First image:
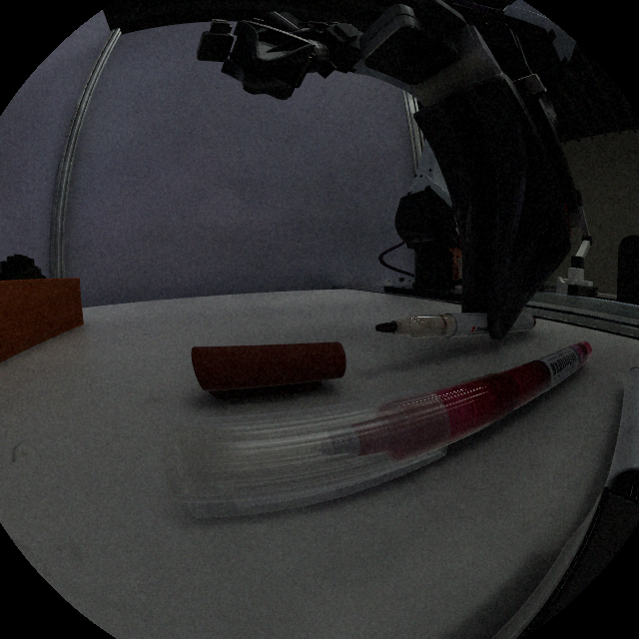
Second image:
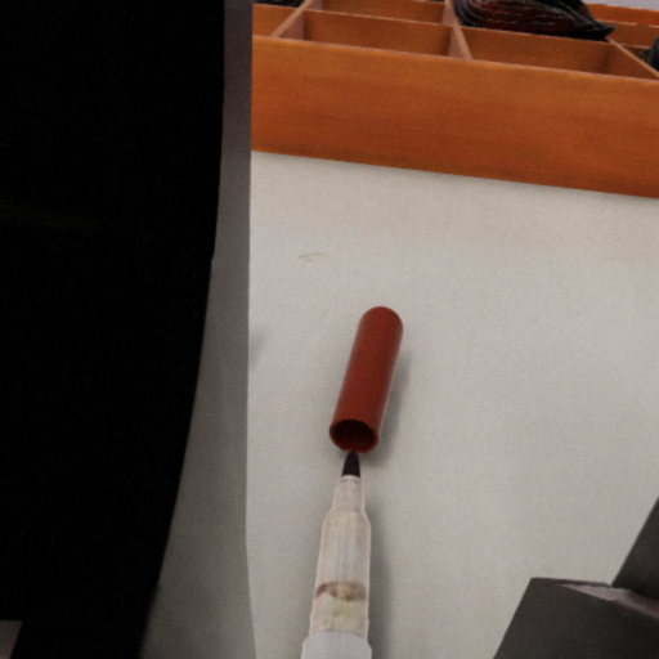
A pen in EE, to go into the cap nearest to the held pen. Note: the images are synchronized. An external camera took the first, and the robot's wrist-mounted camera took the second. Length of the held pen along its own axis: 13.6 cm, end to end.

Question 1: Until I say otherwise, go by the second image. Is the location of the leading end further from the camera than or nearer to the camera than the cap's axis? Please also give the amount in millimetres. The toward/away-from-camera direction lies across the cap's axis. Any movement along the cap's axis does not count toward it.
Nearer, 8.9 mm

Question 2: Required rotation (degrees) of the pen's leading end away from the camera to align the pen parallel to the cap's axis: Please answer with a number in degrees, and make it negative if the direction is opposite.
2

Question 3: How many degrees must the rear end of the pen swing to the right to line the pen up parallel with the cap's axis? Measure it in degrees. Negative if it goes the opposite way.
-7

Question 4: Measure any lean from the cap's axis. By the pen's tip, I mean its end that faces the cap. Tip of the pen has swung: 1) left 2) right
1
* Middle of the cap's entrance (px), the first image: [339, 359]
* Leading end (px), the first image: [375, 328]
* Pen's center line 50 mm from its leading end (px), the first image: [466, 324]
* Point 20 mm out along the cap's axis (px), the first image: [396, 353]
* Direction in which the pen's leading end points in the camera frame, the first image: [-0.91, 0.01, -0.41]
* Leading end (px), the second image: [352, 451]
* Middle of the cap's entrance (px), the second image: [353, 436]
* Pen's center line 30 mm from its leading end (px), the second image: [340, 603]
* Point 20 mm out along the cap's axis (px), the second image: [334, 511]
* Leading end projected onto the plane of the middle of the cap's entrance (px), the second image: [363, 408]
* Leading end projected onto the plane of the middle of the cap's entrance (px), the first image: [338, 330]

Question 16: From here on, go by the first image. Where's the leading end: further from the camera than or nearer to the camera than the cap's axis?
Nearer

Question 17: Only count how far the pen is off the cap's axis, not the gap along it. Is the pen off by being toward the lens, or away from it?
Toward the lens, 1.2 mm.
